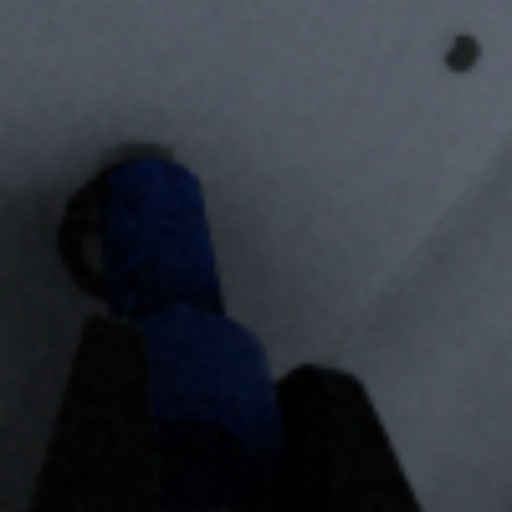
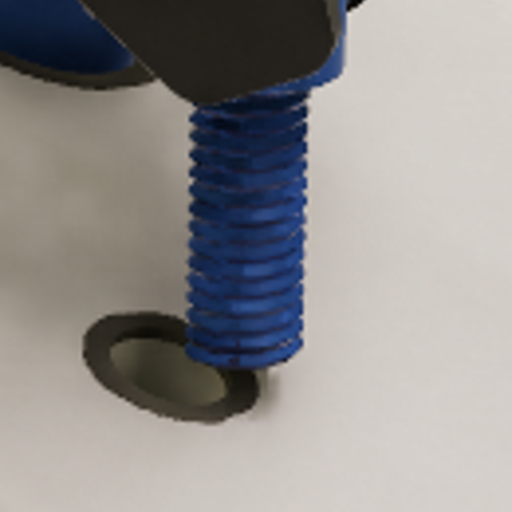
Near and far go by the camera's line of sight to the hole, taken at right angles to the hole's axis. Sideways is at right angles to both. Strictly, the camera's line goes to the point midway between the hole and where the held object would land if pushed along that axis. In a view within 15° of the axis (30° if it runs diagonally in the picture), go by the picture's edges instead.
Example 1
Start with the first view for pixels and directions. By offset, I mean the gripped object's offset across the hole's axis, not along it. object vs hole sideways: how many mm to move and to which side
3 mm, left

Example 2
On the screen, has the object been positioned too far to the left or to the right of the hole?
It has been positioned too far to the right.

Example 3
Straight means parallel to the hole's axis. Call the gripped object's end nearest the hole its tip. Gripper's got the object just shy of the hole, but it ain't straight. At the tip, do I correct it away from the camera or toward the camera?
Away

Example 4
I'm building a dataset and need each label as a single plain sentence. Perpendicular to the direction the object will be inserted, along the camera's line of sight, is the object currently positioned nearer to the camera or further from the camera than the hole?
It is positioned nearer to the camera.

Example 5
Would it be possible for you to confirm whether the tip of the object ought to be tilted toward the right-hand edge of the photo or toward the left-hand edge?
It ought to be tilted toward the left-hand edge.

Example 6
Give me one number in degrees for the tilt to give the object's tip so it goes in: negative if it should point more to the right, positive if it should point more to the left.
+21°

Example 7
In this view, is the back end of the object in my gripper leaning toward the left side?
Yes
